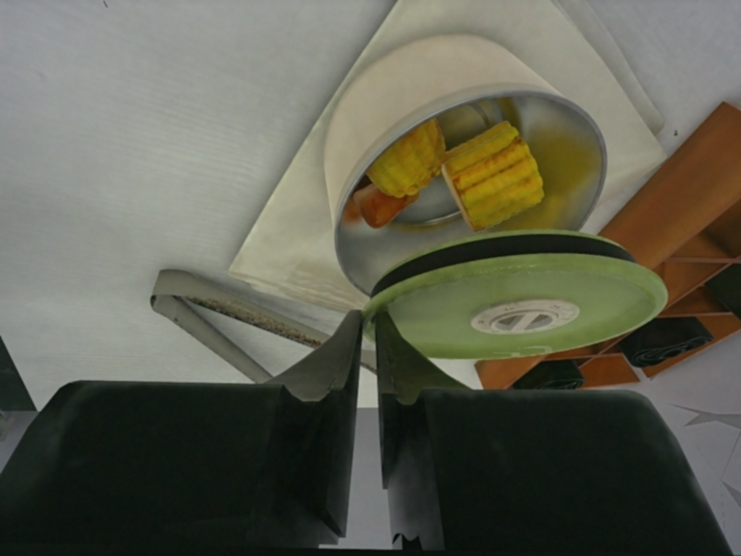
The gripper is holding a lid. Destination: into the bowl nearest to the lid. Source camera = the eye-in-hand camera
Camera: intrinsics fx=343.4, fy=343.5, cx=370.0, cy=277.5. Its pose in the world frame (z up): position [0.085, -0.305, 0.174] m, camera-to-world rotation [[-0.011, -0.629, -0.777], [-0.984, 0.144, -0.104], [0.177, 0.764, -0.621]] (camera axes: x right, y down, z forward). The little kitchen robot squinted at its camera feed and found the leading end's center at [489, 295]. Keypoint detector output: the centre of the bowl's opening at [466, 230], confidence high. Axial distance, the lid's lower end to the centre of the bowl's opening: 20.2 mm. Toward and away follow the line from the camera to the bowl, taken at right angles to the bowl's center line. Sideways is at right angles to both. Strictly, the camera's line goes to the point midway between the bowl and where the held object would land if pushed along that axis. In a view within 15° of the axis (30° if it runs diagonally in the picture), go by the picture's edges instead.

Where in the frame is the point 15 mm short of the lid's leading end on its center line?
[494, 327]
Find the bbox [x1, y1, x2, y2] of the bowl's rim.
[339, 97, 600, 306]
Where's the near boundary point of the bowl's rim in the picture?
[416, 127]
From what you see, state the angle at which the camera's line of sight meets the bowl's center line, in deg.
50°
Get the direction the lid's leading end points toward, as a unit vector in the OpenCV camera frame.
[0.01, -0.90, 0.44]
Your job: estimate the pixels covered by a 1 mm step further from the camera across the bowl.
1.5
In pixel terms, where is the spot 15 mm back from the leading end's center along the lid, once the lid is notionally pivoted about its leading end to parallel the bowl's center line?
[503, 323]
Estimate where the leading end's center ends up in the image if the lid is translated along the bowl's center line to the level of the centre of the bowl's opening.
[473, 262]
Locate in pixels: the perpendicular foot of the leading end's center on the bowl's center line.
[484, 265]
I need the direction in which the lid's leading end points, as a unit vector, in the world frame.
[0.23, -0.18, -0.96]
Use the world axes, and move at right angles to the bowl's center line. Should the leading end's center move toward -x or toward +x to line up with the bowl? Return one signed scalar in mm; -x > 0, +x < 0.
-22.6
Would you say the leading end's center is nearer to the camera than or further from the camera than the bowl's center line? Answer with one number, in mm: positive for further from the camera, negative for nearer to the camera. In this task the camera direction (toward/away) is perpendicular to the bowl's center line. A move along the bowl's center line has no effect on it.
23.8
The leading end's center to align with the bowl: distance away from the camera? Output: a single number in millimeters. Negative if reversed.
-23.8
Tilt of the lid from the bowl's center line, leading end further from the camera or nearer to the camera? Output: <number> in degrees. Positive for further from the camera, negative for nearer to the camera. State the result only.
-6
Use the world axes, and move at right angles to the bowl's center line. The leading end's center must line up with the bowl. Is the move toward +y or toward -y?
+y
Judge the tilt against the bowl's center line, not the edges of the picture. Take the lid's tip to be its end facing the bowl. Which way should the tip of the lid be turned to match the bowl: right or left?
Left
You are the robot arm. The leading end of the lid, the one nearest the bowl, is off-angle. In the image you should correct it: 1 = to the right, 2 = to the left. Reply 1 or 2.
2
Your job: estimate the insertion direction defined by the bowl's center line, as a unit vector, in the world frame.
[0.00, 0.00, -1.00]
